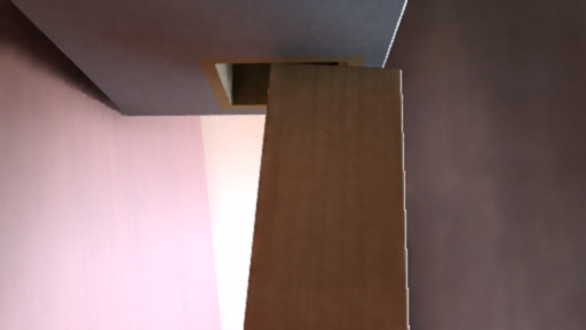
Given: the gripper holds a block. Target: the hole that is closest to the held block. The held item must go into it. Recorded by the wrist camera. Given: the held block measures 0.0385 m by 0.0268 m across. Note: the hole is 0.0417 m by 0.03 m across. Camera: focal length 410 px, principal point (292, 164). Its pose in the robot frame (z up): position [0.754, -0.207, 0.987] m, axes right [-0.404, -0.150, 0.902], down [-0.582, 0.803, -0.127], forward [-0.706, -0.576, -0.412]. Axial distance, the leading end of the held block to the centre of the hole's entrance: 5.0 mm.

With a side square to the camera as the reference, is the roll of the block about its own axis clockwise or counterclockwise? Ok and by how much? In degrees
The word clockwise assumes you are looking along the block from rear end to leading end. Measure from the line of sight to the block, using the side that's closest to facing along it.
Clockwise, 3°

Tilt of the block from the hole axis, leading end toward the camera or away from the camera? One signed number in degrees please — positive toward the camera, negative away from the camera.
-4

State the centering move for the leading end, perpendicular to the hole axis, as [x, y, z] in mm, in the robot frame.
[0.4, 0.1, -17.7]

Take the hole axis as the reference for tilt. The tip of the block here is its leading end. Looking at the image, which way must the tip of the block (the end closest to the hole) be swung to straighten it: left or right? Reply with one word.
left

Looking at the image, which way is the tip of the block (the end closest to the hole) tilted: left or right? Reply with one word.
right

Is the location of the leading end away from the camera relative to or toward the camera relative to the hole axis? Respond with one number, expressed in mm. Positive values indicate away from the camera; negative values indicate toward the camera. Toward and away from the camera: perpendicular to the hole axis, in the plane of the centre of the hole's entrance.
-6.6

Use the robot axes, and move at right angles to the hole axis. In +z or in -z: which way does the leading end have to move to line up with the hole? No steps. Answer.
-z

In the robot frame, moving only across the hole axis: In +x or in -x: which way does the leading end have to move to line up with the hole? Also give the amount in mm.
+x, 0.4 mm

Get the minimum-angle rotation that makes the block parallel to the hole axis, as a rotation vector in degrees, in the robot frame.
[2, 1, 5]
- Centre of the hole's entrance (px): (283, 85)
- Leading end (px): (332, 88)
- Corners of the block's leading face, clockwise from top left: (271, 61), (401, 67), (384, 111), (276, 106)
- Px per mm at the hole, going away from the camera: 1.4
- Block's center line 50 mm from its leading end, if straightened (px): (337, 244)
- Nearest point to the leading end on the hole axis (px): (283, 98)
